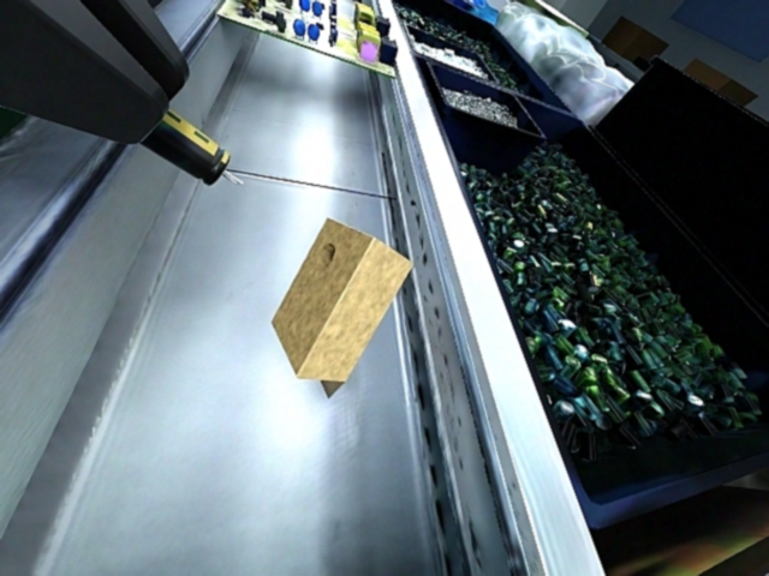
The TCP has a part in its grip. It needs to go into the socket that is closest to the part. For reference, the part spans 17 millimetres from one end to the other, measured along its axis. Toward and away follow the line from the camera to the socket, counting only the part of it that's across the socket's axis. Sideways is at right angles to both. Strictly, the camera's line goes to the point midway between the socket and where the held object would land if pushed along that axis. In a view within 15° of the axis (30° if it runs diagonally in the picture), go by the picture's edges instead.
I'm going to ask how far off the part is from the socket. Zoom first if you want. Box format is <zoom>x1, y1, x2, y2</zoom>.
<zoom>90, 0, 390, 300</zoom>
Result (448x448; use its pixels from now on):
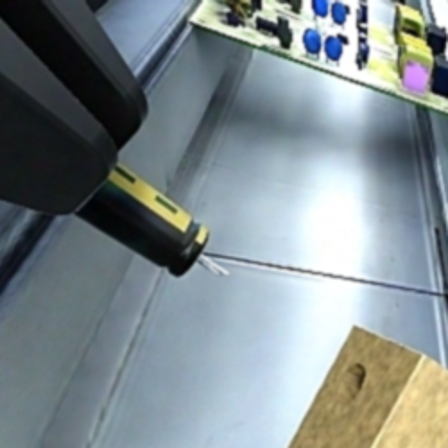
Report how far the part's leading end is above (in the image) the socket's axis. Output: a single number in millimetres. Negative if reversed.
6.7
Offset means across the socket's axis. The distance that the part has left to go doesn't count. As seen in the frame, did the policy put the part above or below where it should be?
Above
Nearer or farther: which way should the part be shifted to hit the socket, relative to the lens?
Farther
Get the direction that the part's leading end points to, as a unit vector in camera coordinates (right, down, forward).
[0.57, 0.36, 0.74]
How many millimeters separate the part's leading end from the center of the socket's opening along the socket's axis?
29.9 mm
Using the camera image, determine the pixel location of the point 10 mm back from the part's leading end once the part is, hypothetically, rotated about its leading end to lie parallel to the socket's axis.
(143, 228)
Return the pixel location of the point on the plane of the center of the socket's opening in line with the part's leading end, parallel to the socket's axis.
(376, 362)
